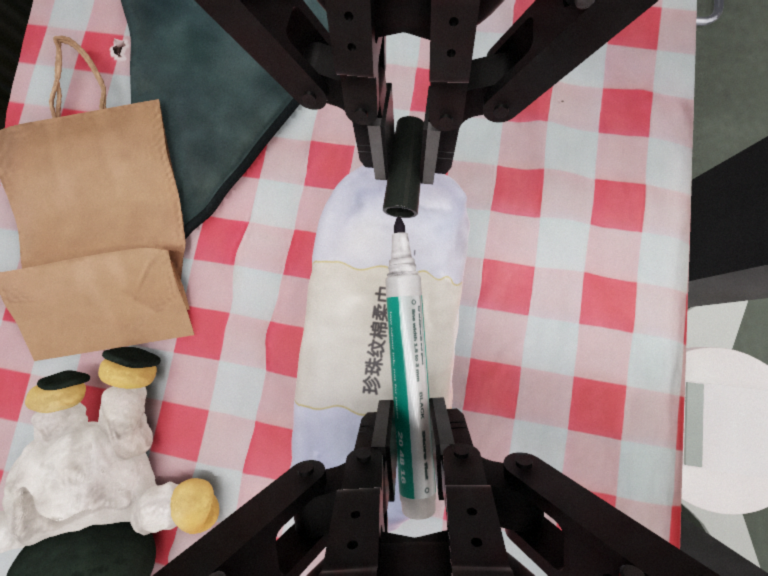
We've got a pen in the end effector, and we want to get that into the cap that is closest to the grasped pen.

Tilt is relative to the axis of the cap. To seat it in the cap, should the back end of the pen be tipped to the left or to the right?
left
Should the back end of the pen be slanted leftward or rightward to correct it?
It should be slanted leftward.
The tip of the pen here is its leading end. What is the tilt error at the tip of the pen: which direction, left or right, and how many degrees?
Left, 11°
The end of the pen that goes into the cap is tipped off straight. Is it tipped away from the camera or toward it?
toward
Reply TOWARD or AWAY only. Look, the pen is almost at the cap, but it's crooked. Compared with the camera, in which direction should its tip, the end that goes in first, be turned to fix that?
AWAY
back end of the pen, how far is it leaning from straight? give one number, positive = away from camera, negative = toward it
+3°
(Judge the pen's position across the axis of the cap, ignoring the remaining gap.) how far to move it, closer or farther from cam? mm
farther, 4 mm
